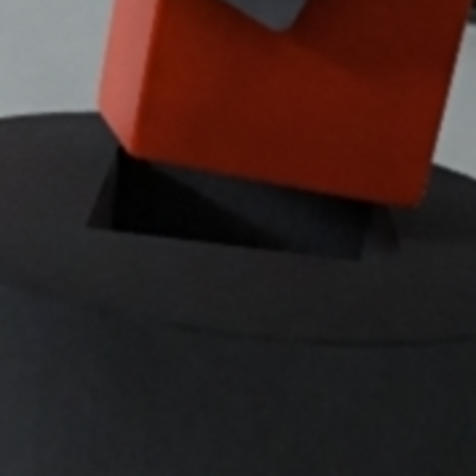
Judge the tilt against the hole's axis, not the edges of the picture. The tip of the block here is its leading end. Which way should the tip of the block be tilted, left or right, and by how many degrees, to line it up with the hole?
Right, 4.7 degrees

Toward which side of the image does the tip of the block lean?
Left

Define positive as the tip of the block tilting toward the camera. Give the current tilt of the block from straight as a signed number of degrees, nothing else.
6.6

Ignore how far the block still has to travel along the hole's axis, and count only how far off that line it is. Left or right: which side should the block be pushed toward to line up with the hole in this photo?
right

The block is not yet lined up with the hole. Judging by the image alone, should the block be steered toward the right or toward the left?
Toward the right
